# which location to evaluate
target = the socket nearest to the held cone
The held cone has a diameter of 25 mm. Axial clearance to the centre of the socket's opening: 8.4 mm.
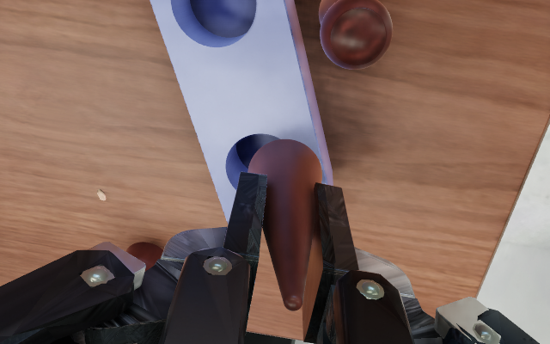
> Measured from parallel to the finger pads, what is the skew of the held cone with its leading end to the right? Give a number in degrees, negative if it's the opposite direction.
0

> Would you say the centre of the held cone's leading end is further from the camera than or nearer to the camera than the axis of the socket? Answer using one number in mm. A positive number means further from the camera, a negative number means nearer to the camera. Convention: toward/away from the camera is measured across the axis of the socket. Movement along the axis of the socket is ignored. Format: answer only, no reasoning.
-3.5

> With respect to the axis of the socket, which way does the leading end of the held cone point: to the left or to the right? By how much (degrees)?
3 degrees left

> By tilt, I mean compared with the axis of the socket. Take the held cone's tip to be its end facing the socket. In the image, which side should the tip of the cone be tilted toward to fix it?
Right

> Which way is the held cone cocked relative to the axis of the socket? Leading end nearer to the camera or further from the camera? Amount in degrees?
10 degrees further

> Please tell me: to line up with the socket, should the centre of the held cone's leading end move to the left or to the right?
Left

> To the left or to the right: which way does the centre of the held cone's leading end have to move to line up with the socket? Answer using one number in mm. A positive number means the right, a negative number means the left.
-8.1
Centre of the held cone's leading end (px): [285, 175]
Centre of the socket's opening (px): [262, 168]
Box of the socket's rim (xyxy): [225, 133, 299, 201]
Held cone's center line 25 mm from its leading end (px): [286, 201]
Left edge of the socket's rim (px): [225, 160]
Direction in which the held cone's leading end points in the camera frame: [0.00, -0.28, 0.96]
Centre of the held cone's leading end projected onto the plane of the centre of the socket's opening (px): [286, 165]
